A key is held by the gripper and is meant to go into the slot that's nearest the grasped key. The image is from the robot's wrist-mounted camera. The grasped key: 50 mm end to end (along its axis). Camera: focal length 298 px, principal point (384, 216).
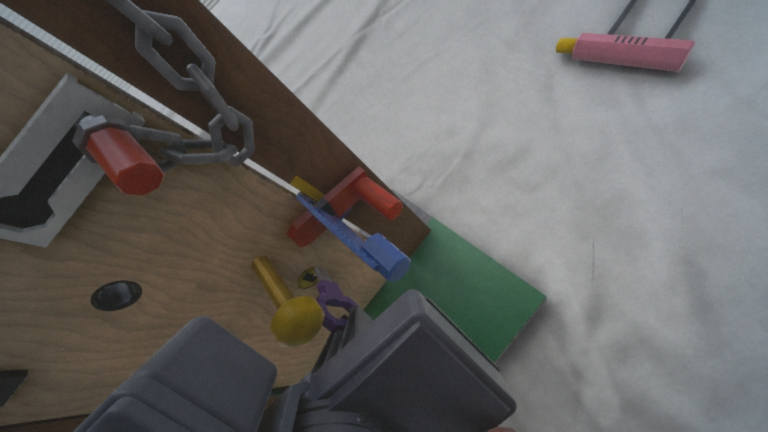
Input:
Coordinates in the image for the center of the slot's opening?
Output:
(309, 277)

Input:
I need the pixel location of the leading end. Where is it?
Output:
(319, 267)

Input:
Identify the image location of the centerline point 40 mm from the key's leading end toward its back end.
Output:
(340, 315)

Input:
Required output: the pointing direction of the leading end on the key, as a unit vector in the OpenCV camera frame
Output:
[-0.47, -0.60, 0.65]

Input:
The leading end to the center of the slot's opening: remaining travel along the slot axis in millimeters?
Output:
3.0 mm

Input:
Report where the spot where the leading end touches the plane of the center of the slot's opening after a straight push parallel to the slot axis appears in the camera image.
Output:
(317, 265)

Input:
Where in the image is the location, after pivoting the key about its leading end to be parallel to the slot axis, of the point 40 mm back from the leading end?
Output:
(353, 307)

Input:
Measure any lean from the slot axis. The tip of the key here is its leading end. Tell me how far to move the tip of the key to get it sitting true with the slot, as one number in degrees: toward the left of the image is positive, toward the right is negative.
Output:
11.8°

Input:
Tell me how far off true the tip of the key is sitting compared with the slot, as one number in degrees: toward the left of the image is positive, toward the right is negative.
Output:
-11.8°

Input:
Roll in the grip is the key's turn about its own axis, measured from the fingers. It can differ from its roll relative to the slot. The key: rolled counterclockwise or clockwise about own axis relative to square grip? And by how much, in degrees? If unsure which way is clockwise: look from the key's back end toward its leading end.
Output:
Can't tell exactly from this view: somewhere between 9.0° clockwise and 22.0° counterclockwise. A closer look or another angle would help.

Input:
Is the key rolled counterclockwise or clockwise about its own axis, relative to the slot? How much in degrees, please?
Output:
Can't tell exactly from this view: probably between 2.0° clockwise and 29.0° counterclockwise. I'd look again from closer, or from another side.

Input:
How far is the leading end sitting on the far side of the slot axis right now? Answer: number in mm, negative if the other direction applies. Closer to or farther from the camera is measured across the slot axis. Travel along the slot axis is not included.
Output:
-6.1

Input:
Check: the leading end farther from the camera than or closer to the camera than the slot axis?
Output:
Closer
